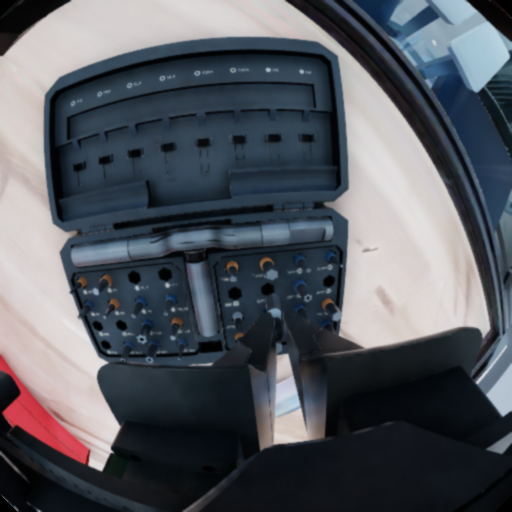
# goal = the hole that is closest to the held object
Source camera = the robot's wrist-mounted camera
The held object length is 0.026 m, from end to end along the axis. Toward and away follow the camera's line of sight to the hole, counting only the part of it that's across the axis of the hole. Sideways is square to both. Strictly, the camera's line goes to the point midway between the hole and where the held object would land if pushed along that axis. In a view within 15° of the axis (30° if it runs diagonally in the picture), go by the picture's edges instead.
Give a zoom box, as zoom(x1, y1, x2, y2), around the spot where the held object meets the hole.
zoom(220, 240, 340, 360)
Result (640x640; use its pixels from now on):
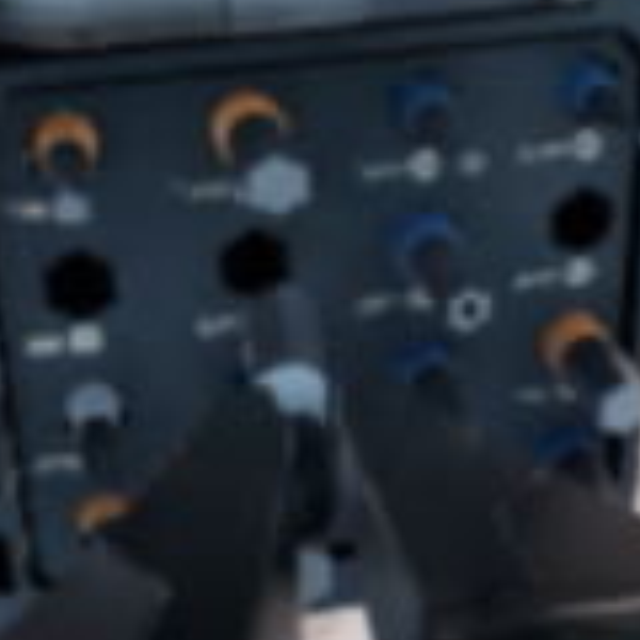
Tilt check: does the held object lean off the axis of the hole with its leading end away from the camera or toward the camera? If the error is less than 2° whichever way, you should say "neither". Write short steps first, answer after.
If it were straight, the held object would be seen about 31° from end-on
It's seen about 45° from end-on
Its rear end leans 45 - 31 = 14° away from the camera, so its leading end points toward the camera
So: toward
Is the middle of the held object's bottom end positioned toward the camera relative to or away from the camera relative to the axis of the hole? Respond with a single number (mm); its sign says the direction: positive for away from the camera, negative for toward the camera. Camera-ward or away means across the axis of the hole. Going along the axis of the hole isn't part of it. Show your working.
Leading end at (277, 309), hole at (255, 265)
Gap along the axis ≈ 15.2 mm
Pushed straight in, it lands at (248, 238)
Its miss has a component of 27.8 px toward the camera
Scale that way ≈ 8.72 px/mm
Offset = 27.8 / 8.72 = 3.2 mm
So: -3.2
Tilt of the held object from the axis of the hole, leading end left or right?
right
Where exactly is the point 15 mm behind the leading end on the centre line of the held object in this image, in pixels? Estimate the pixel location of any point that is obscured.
(297, 436)
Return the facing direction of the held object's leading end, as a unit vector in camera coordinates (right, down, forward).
[-0.06, -0.56, 0.82]
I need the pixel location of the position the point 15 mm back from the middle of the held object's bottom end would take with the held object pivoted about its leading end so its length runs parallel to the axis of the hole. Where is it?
(313, 396)
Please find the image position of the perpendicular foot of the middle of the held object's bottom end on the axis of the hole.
(285, 338)
